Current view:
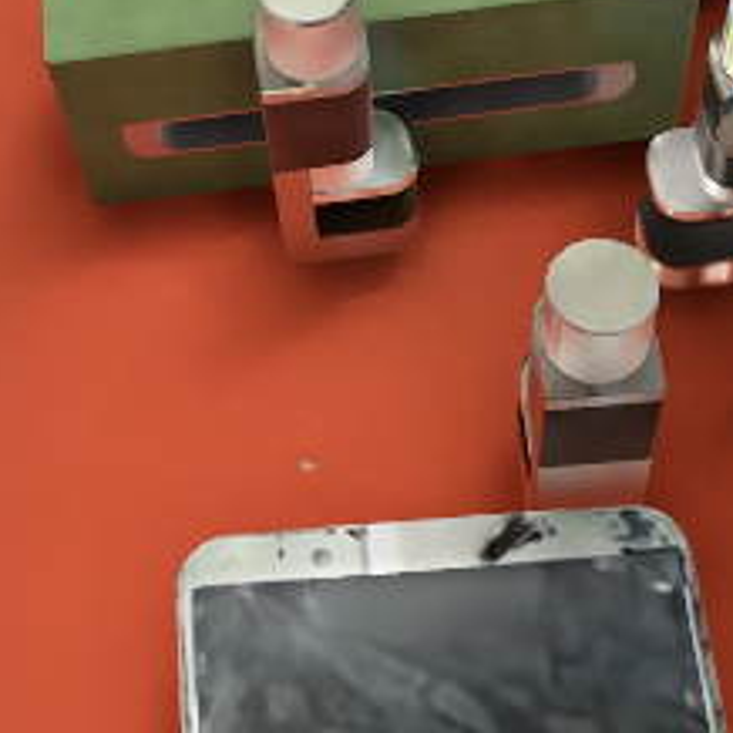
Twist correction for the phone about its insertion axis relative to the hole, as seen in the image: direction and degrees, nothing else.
counterclockwise 2°
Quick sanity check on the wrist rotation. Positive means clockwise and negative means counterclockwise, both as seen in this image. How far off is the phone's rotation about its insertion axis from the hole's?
2°
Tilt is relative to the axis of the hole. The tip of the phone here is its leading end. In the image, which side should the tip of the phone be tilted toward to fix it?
Left
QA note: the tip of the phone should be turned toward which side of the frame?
Left
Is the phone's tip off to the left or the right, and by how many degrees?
The right, 2°
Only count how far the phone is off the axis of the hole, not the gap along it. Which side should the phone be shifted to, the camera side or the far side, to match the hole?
The far side, 3 mm.
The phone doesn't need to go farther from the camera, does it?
Yes, it does.
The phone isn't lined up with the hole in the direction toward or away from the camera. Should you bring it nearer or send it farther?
Farther
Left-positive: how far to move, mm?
-1 mm
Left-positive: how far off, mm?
1 mm
